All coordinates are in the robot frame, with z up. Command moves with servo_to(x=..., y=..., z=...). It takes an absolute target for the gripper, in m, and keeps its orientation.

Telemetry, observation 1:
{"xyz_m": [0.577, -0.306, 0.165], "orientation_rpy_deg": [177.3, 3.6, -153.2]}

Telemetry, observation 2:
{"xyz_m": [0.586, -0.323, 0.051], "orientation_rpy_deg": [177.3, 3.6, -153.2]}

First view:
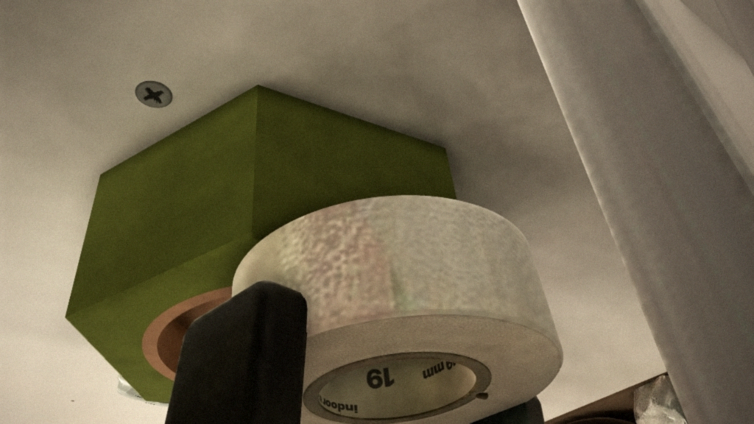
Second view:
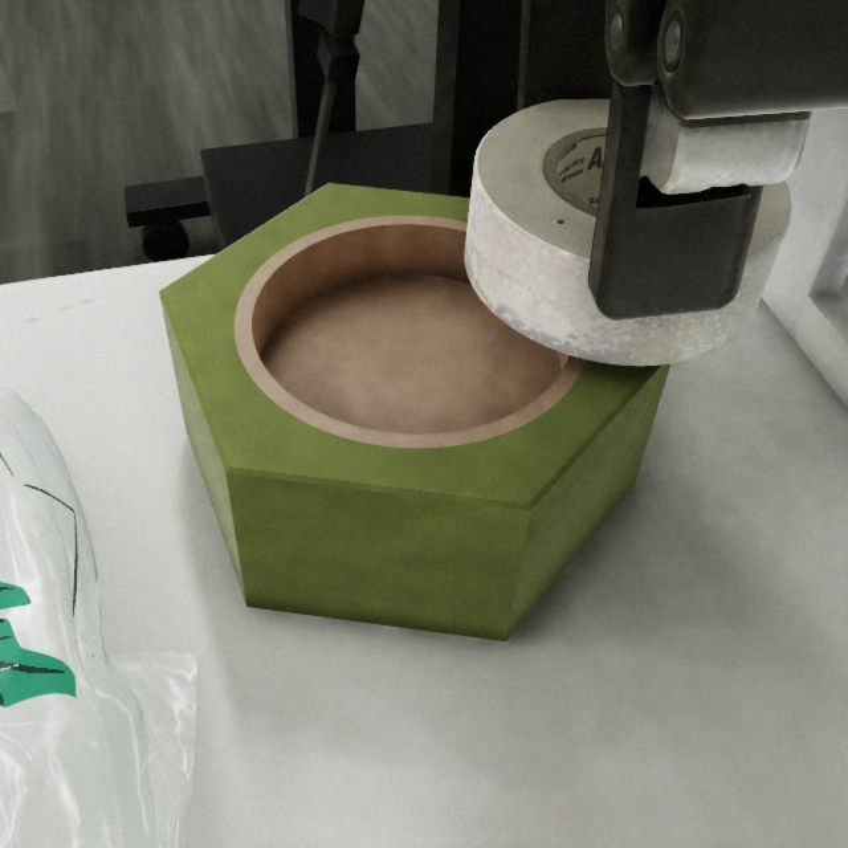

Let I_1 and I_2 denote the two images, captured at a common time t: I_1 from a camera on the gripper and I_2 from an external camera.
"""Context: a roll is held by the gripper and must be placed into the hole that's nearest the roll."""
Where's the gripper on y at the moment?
-0.323 m

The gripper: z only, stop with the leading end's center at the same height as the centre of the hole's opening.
servo_to(x=0.586, y=-0.323, z=0.048)

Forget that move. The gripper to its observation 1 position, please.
servo_to(x=0.577, y=-0.306, z=0.165)
